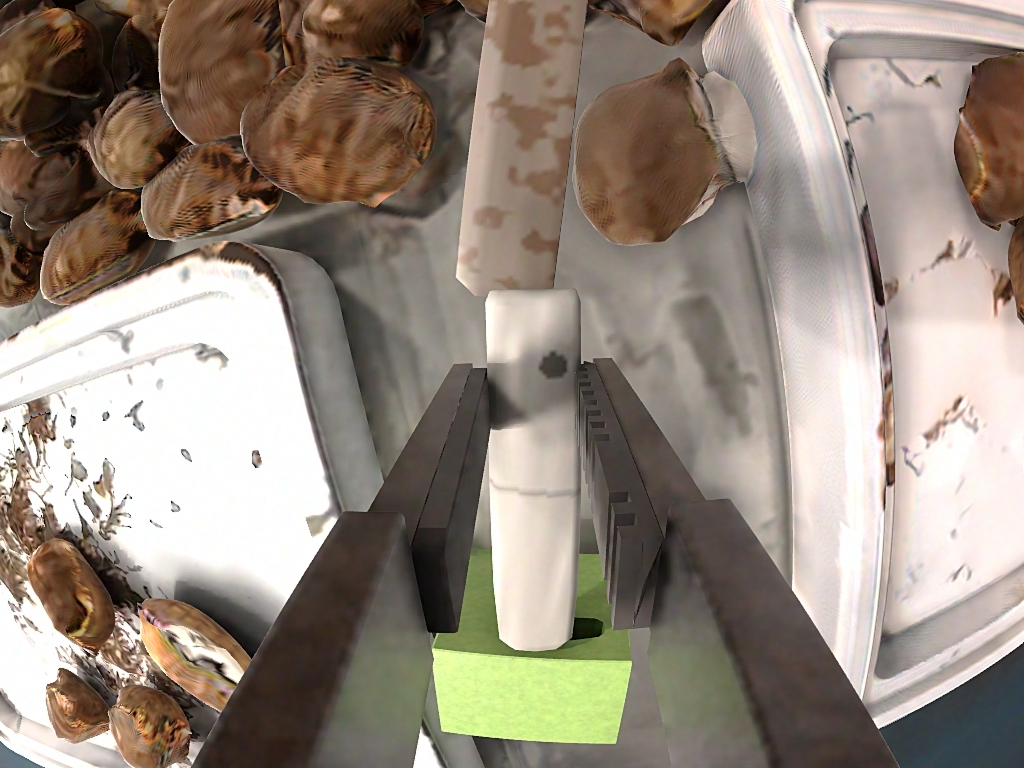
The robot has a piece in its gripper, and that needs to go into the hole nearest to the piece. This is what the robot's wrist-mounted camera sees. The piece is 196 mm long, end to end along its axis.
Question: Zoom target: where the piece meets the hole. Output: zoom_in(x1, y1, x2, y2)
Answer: zoom_in(410, 378, 800, 768)
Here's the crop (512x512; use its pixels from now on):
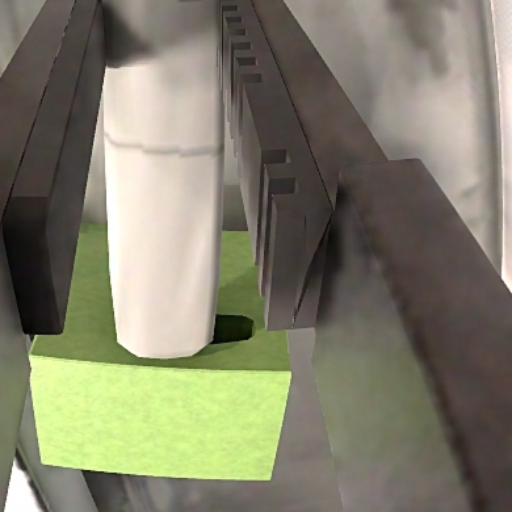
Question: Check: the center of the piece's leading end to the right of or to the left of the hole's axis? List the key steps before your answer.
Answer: Leading end at [164, 350], hole at [210, 328]
Gap along the axis ≈ 3.0 mm
Pushed straight in, it lands at [164, 360]
Its miss has a component of 43.8 px left
Scale that way ≈ 4.57 px/mm
Offset = 43.8 / 4.57 = 9.6 mm
Answer: left
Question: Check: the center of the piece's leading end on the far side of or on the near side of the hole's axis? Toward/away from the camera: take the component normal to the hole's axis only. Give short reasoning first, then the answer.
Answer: Leading end at [164, 350], hole at [210, 328]
Gap along the axis ≈ 3.0 mm
Pushed straight in, it lands at [164, 360]
Its miss has a component of 33.1 px to the near side
Scale that way ≈ 2.95 px/mm
Offset = 33.1 / 2.95 = 11.2 mm
Answer: near side
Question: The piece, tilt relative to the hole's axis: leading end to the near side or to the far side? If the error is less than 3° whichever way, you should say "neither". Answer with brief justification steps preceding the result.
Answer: If it were straight, the piece would be seen about 47° from end-on
It's seen about 36° from end-on
Its back end leans 47 - 36 = 11° to the near side, so its leading end points to the far side
Answer: far side
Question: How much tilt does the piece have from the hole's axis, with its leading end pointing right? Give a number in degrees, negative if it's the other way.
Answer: 0
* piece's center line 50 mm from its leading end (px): [166, 170]
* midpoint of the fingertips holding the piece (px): [162, 20]
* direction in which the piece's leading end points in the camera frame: [0.02, 0.91, 0.42]
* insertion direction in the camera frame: [0.00, 0.97, 0.23]
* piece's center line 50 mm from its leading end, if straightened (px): [170, 139]
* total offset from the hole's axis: 14.8 mm
